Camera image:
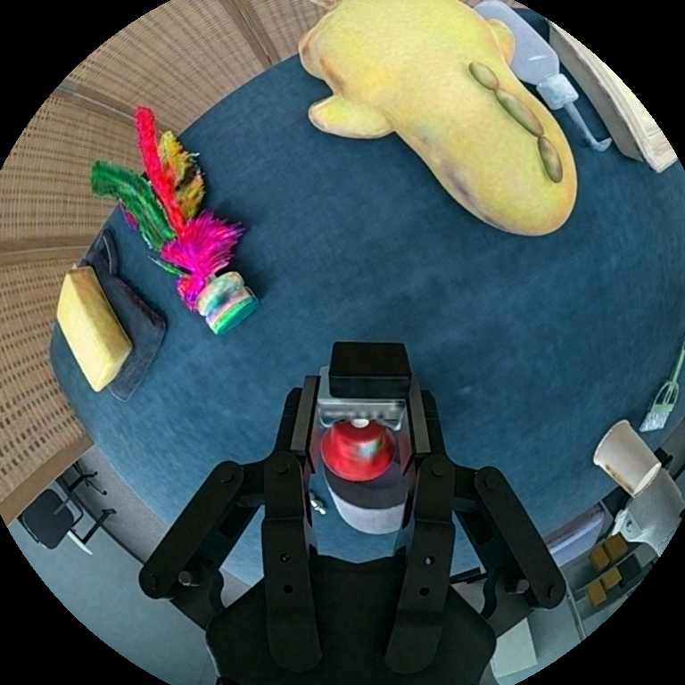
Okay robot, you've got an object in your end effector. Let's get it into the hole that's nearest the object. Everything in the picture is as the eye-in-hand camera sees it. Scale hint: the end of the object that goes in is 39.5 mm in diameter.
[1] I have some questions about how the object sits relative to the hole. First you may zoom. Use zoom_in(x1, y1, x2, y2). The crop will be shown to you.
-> zoom_in(260, 310, 490, 540)
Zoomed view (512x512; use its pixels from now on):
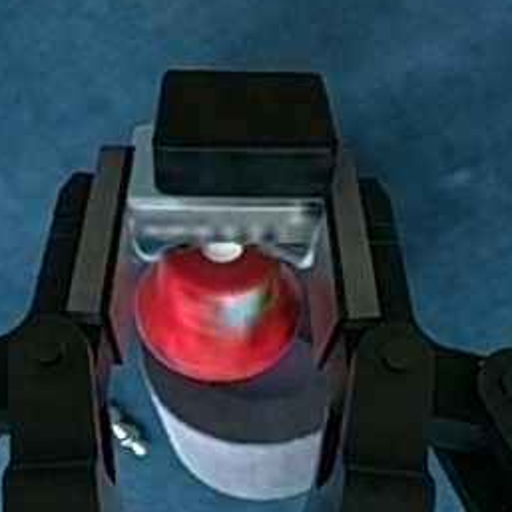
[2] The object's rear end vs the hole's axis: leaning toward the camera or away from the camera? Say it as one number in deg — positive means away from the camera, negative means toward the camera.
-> -1
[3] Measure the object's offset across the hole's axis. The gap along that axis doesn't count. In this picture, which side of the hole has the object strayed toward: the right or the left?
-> It has strayed toward the left.
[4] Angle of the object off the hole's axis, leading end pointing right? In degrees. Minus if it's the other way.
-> -7
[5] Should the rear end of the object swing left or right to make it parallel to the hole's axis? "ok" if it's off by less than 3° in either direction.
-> Left
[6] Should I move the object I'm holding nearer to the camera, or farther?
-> I should move it farther.
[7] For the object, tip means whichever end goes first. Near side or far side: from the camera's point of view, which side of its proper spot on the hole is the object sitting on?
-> Near side
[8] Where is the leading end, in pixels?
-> (218, 313)
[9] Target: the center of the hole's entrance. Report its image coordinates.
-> (261, 334)
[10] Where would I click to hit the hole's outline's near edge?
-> (270, 399)
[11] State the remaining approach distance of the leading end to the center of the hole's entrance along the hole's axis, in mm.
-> 19.6 mm
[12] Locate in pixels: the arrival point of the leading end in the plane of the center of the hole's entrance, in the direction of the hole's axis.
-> (224, 351)
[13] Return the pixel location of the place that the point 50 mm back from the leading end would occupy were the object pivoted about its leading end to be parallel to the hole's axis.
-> (193, 164)
